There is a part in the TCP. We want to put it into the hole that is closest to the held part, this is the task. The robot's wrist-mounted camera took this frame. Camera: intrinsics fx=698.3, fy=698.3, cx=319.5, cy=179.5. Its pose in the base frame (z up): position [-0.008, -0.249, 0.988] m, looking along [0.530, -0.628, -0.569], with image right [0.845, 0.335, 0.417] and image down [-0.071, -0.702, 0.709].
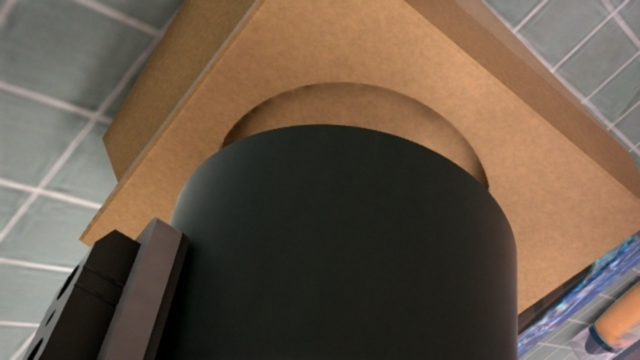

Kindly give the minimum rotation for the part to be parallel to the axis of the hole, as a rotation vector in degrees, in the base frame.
[-7, -2, -5]
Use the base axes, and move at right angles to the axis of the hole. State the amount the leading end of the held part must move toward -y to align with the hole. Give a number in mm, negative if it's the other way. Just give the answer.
11.7
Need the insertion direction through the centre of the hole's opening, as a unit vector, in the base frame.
[0.59, -0.10, -0.80]
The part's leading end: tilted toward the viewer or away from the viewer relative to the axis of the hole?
Toward
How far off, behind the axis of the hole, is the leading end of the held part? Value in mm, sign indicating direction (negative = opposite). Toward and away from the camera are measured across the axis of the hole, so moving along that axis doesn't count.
-12.0
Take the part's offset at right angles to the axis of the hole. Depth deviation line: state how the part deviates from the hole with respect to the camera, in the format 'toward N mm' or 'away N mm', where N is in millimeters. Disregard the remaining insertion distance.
toward 12.0 mm
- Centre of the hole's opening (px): (346, 211)
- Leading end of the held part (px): (339, 261)
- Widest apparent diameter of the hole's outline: 284 px
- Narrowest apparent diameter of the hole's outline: 231 px
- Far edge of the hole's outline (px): (328, 312)
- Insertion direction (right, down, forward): [0.14, -0.54, 0.83]
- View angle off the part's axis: 49 deg
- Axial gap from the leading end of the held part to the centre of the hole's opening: 35.9 mm
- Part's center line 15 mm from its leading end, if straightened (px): (331, 307)
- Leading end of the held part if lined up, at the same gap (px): (330, 299)
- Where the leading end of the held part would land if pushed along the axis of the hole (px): (354, 176)
